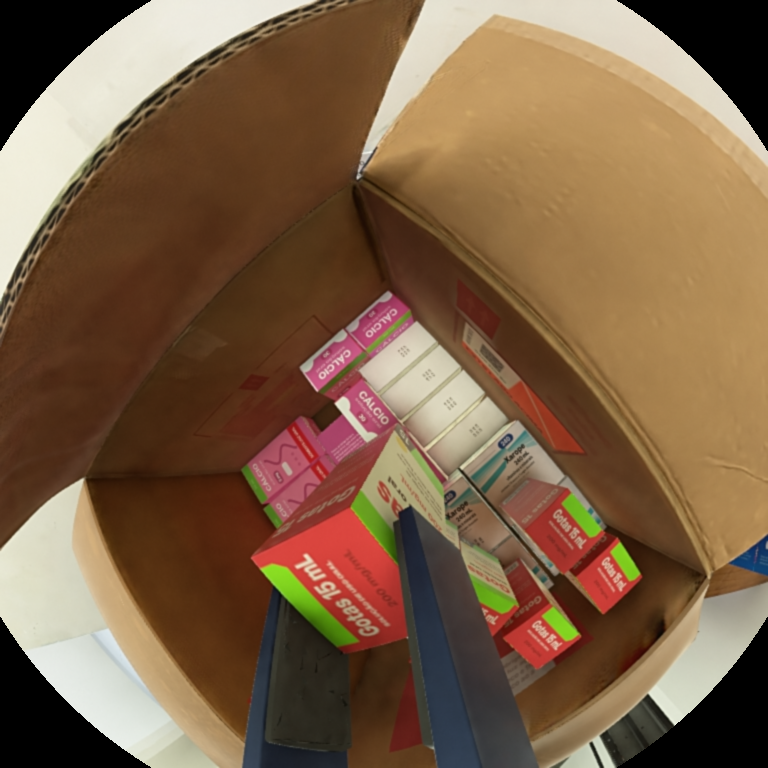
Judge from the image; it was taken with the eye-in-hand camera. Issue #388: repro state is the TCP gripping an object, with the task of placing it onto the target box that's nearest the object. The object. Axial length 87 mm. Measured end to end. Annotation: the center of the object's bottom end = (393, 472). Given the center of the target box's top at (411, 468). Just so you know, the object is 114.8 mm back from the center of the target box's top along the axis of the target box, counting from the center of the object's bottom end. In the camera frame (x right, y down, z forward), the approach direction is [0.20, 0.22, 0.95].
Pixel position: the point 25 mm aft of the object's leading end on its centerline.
(385, 493)
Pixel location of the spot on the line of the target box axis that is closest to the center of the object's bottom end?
(383, 478)
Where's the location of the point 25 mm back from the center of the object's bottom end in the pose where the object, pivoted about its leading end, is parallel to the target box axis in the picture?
(382, 476)
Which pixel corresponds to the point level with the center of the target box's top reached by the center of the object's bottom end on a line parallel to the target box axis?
(416, 464)
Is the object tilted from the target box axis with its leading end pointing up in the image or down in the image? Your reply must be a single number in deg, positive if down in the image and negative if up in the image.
-17
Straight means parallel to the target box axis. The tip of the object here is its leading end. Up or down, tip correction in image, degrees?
Down 17°
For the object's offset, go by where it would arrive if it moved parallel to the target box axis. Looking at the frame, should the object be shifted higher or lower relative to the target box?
Lower
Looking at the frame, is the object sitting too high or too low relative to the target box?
Too high
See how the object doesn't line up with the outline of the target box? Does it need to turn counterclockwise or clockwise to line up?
counterclockwise
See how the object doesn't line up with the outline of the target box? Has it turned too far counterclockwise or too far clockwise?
clockwise
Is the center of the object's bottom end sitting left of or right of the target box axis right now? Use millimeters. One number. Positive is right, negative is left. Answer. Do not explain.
4.8
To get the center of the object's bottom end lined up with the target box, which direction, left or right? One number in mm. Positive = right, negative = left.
-4.8
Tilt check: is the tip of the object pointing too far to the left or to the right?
left
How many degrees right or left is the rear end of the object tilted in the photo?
2° right.
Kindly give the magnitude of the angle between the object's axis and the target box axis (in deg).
17
